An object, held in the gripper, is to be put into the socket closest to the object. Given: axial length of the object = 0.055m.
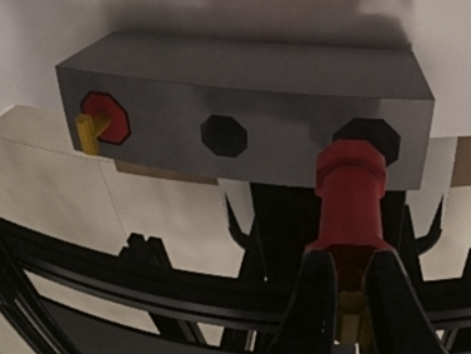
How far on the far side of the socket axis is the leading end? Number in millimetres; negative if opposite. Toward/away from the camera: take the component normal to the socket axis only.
-1.9
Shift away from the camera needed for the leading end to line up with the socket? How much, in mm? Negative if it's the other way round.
1.9
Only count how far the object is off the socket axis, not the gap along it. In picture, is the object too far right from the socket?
No
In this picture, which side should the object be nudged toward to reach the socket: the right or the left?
It should be nudged toward the right.
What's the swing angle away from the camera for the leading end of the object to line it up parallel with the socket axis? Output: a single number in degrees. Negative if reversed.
0
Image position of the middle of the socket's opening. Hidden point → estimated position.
[366, 147]
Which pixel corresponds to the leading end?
[350, 165]
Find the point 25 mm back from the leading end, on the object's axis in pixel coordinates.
[350, 225]
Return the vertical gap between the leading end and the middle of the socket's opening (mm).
11.9 mm
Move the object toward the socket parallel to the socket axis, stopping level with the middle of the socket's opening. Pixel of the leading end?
[350, 143]
